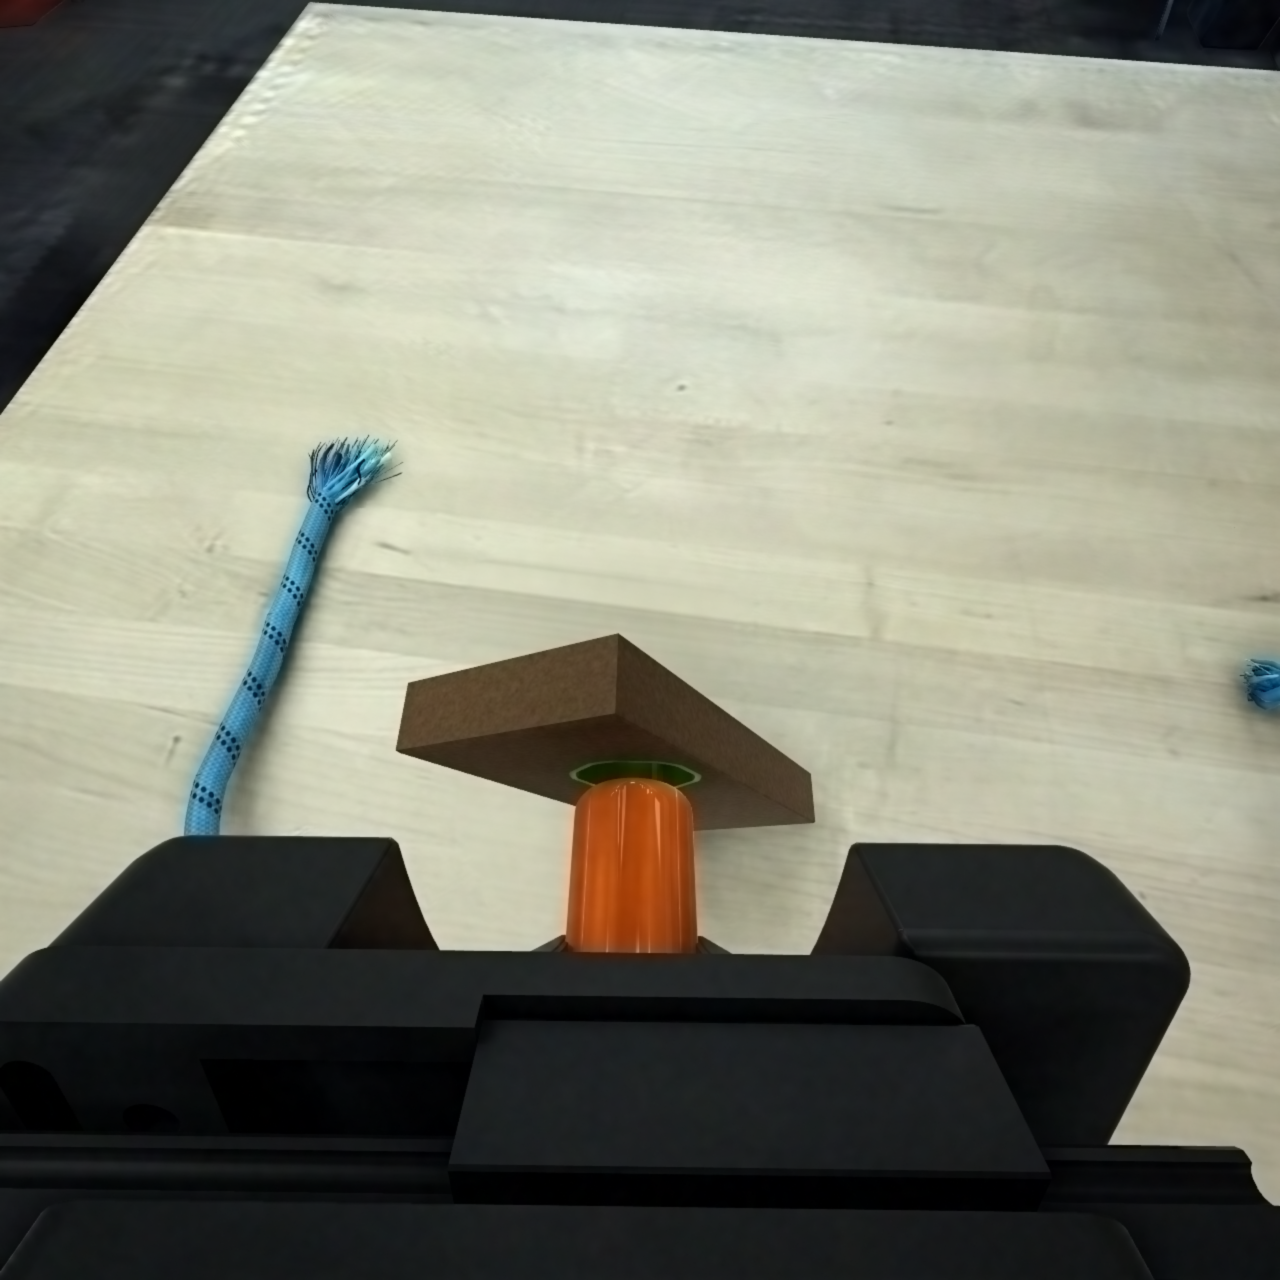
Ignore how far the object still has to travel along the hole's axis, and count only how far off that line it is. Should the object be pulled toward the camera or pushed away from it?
pushed

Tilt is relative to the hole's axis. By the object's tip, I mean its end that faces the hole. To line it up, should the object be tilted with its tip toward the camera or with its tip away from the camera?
Tilt it 10° with its tip toward the camera.

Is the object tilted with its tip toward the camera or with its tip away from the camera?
It's tilted 10° with its tip away from the camera.
